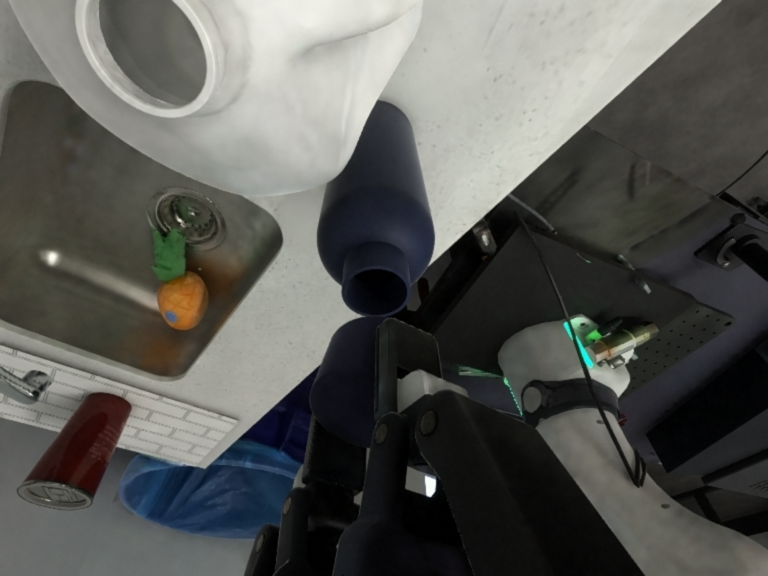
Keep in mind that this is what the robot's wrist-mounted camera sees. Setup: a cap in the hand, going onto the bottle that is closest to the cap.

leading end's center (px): (381, 356)
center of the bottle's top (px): (376, 293)
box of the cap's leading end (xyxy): [329, 314, 434, 392]
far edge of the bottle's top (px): (376, 317)
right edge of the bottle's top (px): (411, 292)
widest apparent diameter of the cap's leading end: 106 px
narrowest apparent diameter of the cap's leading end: 76 px
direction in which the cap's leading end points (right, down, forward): [0.15, -0.56, 0.82]
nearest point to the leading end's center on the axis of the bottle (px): (377, 376)
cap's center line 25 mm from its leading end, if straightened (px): (382, 413)
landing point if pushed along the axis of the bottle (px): (379, 273)

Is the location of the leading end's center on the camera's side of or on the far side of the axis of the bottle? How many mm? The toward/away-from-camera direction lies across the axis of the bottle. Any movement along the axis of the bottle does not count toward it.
camera's side, 13.1 mm

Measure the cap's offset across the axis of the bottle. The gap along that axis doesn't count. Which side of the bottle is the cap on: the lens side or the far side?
the lens side

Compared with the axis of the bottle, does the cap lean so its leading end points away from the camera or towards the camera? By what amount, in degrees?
away, 7°

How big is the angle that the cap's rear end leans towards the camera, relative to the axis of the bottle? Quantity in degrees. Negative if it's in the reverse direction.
7

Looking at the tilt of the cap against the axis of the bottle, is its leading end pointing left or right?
right
